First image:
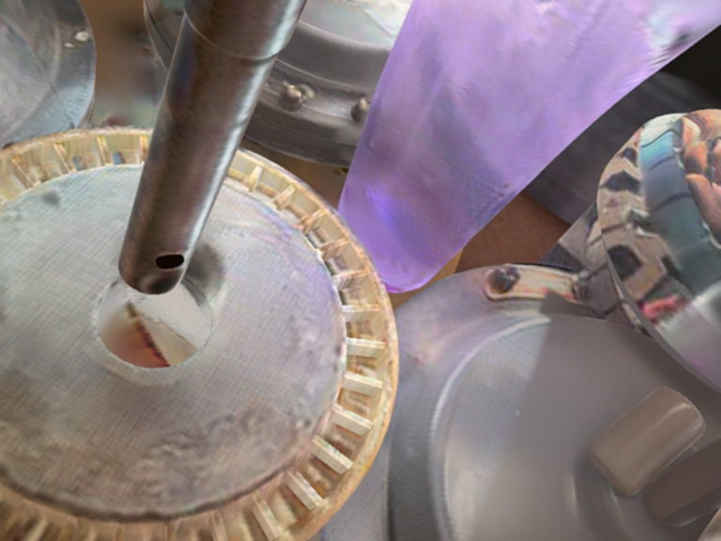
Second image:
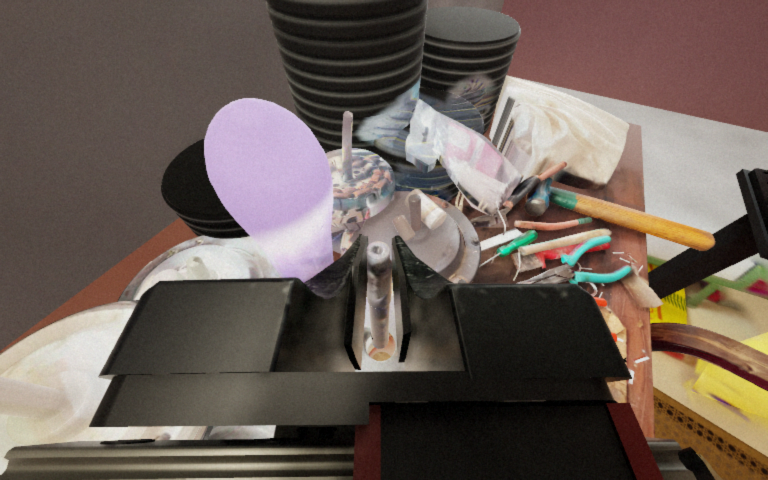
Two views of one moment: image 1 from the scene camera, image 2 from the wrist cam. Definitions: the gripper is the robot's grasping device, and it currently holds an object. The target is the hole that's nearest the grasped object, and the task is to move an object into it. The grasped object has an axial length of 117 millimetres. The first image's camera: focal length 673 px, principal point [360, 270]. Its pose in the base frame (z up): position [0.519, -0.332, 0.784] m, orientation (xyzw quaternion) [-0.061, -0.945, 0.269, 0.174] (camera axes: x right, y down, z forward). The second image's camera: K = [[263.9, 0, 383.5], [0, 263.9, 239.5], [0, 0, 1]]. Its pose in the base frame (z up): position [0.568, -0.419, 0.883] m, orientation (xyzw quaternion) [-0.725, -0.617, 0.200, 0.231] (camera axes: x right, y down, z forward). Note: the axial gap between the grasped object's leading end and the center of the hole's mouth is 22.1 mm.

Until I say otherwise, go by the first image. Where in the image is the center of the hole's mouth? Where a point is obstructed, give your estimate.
[155, 316]

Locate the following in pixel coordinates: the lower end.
[151, 267]

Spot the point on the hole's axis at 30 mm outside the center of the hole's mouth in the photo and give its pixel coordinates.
[163, 248]

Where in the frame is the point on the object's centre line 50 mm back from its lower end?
[206, 109]

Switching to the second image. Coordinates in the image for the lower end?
[380, 340]

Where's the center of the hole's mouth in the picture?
[380, 344]

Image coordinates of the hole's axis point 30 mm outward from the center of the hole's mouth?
[380, 335]

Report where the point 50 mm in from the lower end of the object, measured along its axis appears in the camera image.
[379, 312]

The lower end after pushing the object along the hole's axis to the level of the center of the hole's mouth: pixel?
[380, 347]

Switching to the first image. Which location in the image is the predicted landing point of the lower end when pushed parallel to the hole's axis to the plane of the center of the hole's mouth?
[146, 315]

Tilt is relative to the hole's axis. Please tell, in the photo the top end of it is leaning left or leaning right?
right

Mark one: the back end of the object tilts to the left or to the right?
right

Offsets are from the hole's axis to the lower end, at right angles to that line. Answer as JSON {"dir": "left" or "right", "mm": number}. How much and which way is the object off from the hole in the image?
{"dir": "left", "mm": 2.0}

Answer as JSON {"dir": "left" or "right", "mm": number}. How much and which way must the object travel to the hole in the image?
{"dir": "right", "mm": 2.0}

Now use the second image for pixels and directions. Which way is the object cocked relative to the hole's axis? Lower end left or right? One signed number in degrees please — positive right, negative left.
0
